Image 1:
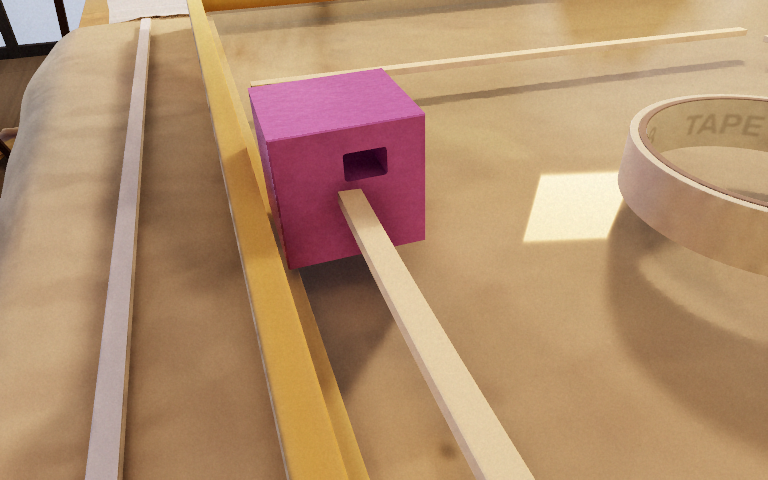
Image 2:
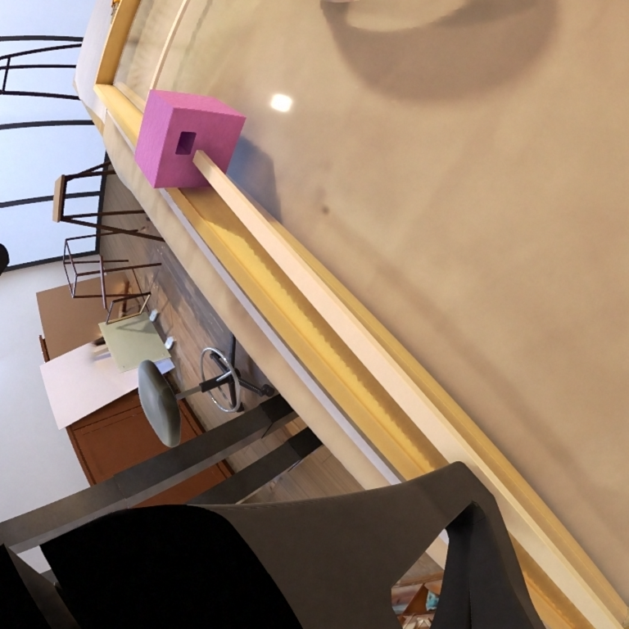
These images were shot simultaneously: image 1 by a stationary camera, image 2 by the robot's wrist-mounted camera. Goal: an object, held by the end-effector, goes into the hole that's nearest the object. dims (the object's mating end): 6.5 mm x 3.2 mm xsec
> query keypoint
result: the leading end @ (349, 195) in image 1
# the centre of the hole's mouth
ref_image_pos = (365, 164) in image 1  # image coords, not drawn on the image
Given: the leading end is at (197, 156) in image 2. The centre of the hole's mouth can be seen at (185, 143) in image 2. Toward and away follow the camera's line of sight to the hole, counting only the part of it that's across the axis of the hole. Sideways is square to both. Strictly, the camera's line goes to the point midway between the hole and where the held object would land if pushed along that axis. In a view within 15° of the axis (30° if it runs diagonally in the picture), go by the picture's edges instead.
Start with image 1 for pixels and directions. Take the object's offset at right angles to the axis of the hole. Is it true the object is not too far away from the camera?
No

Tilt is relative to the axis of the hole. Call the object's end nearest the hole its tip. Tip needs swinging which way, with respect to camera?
Toward the camera.

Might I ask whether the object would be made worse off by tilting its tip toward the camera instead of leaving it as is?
No

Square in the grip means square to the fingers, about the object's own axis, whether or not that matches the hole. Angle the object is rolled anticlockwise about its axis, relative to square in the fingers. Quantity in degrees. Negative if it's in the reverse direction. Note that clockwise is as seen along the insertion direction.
10.0

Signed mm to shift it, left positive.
-7 mm

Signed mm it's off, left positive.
7 mm

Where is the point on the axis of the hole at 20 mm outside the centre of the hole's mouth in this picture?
(392, 206)

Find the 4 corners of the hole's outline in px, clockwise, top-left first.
(342, 154), (386, 146), (387, 174), (345, 182)

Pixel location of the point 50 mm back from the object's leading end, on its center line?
(429, 326)

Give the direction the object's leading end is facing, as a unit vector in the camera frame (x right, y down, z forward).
[-0.32, -0.50, 0.80]

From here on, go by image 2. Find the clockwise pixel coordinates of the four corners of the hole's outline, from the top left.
(181, 131), (196, 132), (190, 154), (174, 154)

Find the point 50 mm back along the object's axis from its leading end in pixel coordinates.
(253, 214)

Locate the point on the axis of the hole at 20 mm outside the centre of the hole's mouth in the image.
(205, 162)

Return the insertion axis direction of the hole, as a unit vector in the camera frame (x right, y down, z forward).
[-0.62, -0.70, 0.35]

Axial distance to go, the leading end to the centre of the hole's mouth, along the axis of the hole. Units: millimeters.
2 mm

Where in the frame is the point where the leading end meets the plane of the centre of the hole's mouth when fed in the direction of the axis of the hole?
(195, 154)

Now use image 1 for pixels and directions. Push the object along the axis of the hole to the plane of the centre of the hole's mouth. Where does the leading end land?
(347, 192)

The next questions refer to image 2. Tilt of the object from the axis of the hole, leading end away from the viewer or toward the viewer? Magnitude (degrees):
away, 2.8°

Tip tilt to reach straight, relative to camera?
2.8° toward the camera.
